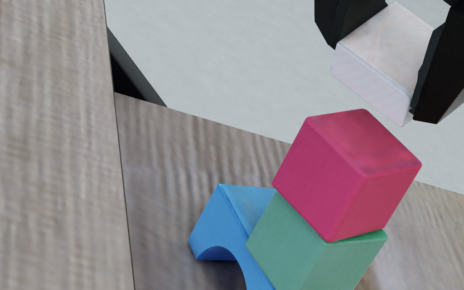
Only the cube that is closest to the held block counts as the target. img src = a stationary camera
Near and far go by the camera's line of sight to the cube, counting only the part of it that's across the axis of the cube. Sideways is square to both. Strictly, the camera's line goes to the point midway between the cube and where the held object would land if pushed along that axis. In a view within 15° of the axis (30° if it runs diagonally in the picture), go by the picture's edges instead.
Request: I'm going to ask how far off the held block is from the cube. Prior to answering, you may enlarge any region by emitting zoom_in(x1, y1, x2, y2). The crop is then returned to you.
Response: zoom_in(234, 0, 464, 230)
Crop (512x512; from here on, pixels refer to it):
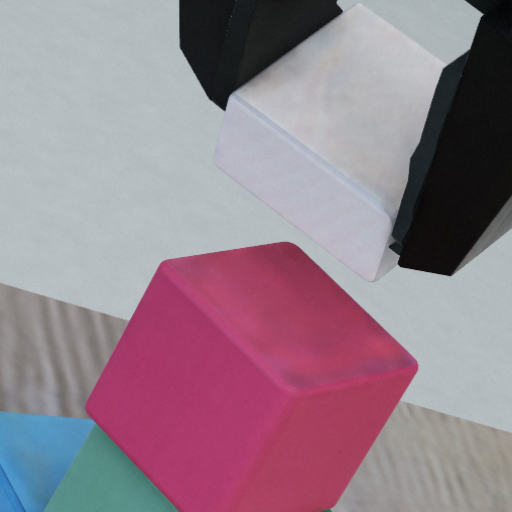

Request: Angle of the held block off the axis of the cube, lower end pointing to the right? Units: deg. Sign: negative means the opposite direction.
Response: 9.1

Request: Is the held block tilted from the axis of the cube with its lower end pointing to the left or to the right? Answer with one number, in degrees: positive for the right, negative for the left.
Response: 9.1

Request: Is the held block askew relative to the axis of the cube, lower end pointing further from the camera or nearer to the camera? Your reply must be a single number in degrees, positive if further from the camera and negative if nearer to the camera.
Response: 21.5

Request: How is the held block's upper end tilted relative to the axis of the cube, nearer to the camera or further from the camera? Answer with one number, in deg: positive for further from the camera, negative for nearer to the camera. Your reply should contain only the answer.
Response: -21.5

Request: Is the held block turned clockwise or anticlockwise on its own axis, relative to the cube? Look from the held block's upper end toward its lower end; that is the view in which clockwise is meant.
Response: Anticlockwise

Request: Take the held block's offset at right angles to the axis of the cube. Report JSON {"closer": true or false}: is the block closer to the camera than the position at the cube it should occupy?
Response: {"closer": false}

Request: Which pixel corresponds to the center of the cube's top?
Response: (295, 310)

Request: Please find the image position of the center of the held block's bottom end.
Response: (353, 176)

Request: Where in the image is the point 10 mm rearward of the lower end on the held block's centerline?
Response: (368, 129)

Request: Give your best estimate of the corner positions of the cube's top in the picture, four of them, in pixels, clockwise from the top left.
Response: (161, 255), (294, 234), (426, 365), (295, 393)

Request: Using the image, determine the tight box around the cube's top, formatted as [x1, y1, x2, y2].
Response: [161, 234, 426, 393]

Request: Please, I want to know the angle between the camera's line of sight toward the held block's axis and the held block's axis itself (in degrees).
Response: 44.0

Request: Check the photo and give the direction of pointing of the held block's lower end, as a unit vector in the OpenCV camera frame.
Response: [-0.11, 0.62, 0.77]

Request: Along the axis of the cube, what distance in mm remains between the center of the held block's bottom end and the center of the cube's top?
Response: 18.0 mm

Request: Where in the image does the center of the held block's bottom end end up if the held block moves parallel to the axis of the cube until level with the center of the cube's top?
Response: (296, 272)

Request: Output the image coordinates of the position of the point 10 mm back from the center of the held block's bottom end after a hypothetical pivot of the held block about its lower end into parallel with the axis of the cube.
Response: (386, 121)

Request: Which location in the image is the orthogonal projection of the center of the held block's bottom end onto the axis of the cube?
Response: (354, 213)

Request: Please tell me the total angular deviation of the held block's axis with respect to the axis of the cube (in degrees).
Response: 23.3
